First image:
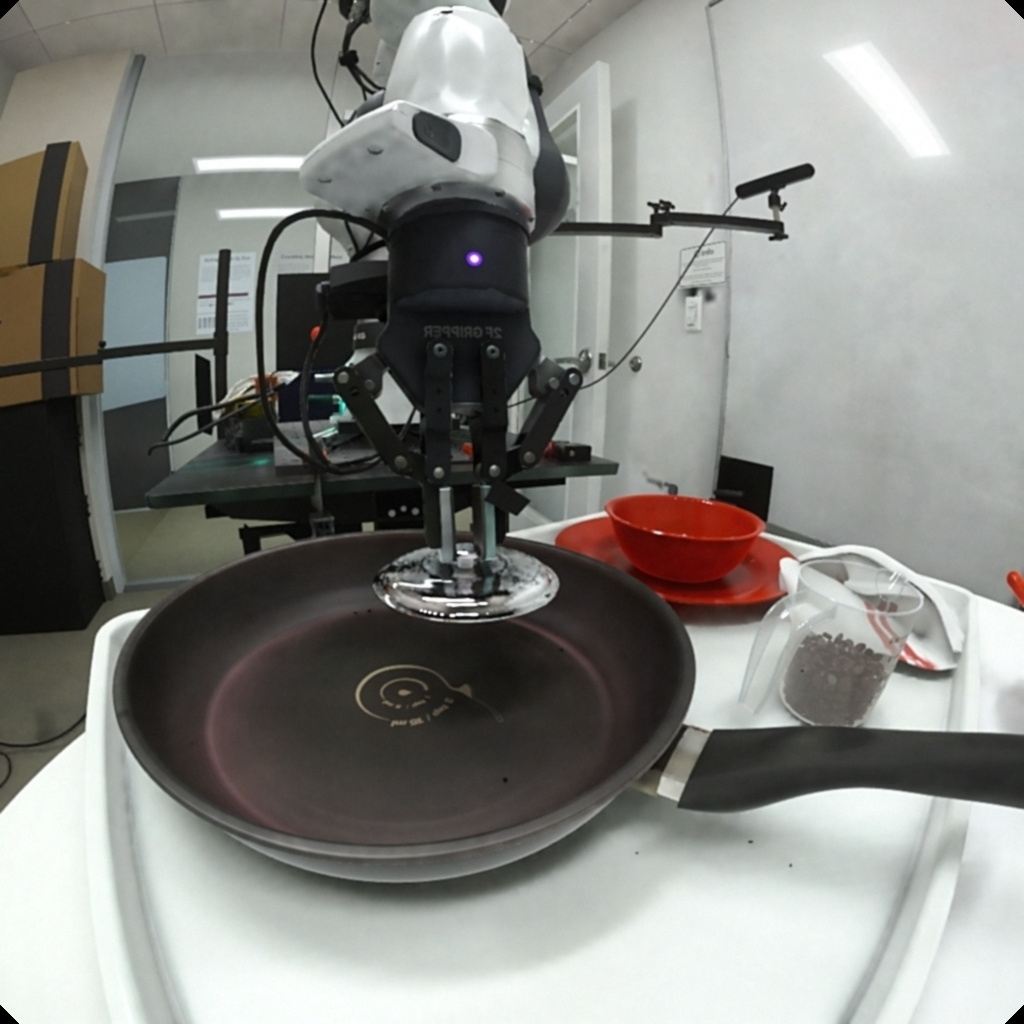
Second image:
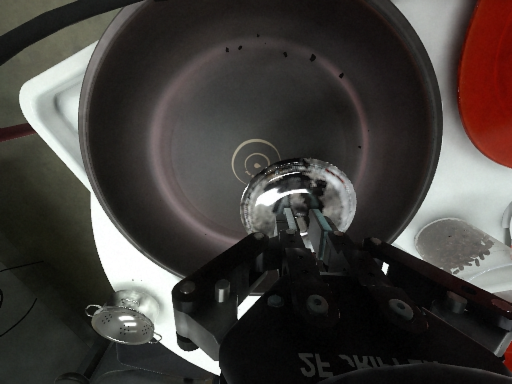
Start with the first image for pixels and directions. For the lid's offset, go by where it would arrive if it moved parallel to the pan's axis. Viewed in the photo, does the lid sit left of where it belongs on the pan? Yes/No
No

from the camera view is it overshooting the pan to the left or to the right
to the right

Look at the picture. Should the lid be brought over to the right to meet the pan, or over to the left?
left
